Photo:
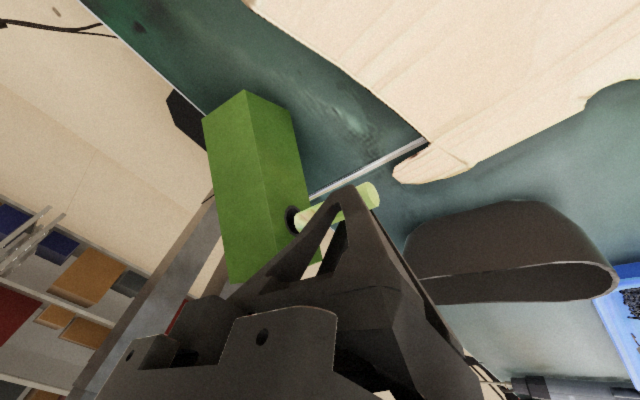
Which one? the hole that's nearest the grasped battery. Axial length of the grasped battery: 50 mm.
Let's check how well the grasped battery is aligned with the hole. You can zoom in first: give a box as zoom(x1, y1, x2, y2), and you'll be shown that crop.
zoom(250, 180, 350, 280)
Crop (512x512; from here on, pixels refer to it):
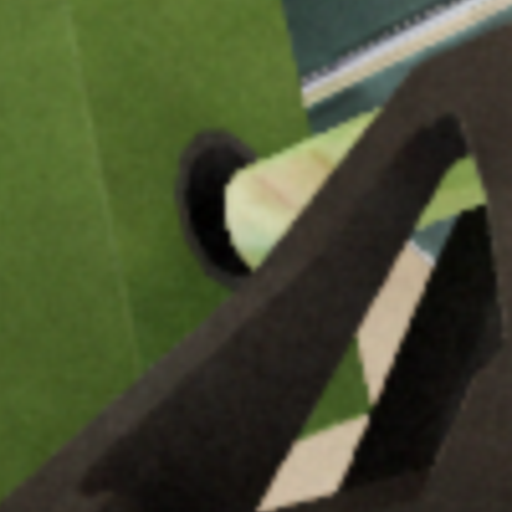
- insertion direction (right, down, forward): [-0.82, 0.26, 0.50]

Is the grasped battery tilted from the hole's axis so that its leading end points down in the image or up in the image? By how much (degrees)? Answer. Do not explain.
6.4° down
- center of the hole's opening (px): (230, 209)
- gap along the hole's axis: 7.3 mm

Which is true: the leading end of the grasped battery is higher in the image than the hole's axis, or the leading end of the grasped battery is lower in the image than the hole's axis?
lower
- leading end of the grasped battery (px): (257, 228)
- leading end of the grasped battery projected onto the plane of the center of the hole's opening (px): (210, 240)
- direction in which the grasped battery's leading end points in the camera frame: [-0.80, 0.37, 0.48]

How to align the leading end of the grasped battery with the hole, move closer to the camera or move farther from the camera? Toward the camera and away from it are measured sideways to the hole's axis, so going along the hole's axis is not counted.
farther

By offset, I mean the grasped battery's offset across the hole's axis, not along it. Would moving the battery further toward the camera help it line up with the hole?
No
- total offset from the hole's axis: 6.4 mm
